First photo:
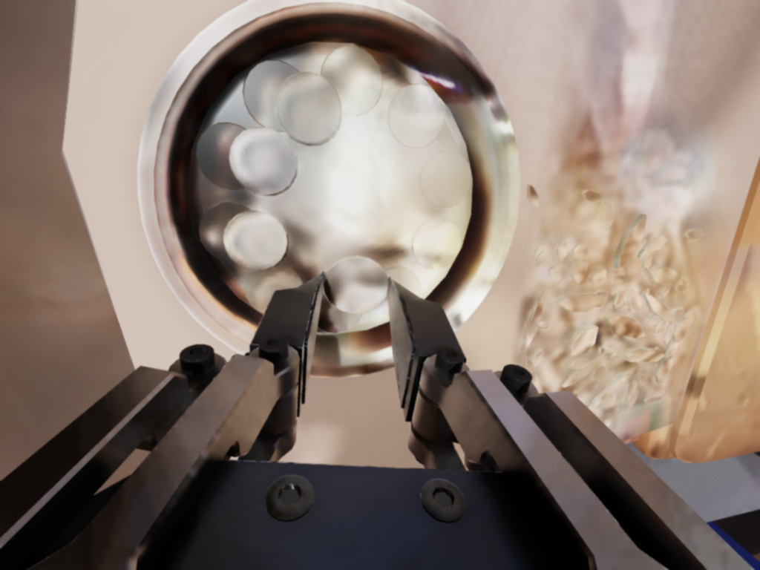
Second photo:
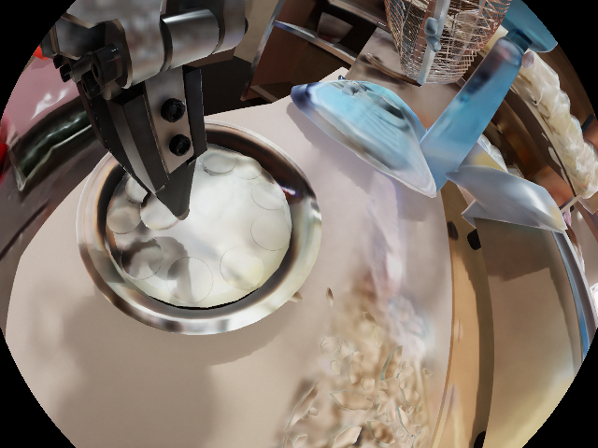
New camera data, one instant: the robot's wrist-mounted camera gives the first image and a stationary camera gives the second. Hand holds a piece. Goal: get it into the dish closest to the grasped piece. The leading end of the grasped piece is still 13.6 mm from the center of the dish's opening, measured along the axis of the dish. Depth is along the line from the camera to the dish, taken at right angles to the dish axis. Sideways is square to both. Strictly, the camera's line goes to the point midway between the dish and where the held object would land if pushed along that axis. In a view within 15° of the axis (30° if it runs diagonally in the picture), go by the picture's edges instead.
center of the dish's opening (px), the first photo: (351, 211)
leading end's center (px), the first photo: (356, 284)
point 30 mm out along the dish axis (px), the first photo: (365, 221)
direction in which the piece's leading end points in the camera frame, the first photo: [-0.05, -0.52, 0.85]
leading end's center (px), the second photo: (164, 205)
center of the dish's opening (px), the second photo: (200, 191)
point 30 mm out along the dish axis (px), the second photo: (204, 149)
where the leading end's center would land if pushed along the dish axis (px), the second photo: (167, 221)
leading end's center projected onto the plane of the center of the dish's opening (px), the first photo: (350, 274)

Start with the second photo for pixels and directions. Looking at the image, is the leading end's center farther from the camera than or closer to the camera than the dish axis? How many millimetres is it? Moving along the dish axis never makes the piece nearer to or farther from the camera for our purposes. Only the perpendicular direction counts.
18.2 mm closer

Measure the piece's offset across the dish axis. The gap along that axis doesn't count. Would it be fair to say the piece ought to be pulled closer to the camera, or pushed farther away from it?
pushed

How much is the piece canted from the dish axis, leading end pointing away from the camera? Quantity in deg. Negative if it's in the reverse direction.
3

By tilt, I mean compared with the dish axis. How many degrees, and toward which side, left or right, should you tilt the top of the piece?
17 degrees, right

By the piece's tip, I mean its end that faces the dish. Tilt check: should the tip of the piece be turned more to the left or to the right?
left

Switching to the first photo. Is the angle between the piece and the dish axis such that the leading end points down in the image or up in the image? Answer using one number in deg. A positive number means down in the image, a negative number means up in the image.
-13

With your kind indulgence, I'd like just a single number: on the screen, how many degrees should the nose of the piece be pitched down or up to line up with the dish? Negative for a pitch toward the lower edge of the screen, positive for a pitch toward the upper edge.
-13°
